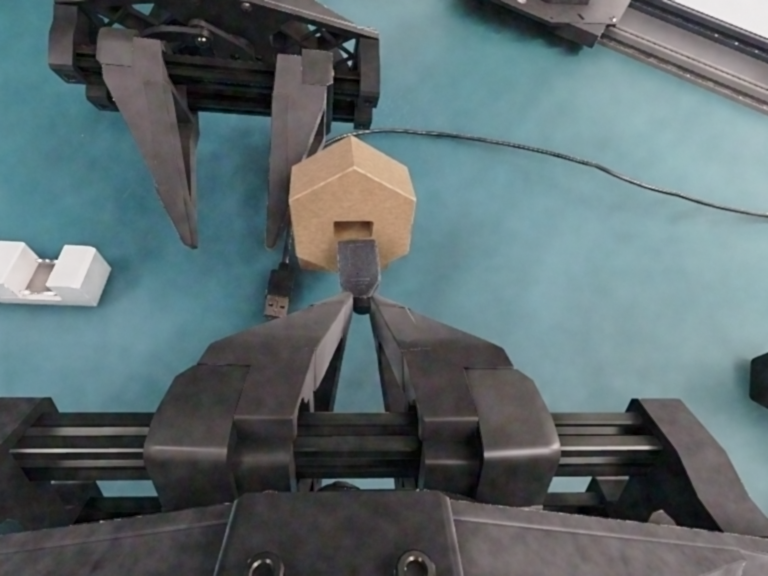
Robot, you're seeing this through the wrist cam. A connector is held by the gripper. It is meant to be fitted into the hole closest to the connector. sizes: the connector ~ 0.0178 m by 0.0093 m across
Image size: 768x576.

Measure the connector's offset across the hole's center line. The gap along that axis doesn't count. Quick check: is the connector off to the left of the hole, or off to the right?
It's off to the right.
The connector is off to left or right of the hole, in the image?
Right
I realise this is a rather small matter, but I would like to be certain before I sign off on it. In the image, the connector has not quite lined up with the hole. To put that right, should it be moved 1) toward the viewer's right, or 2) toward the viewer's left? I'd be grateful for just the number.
2
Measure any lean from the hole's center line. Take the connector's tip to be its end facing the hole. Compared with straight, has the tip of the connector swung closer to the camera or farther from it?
closer
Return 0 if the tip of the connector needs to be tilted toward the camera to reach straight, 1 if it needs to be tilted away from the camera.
1
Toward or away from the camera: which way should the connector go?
Toward the camera
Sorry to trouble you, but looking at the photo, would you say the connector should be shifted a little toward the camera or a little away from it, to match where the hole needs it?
toward
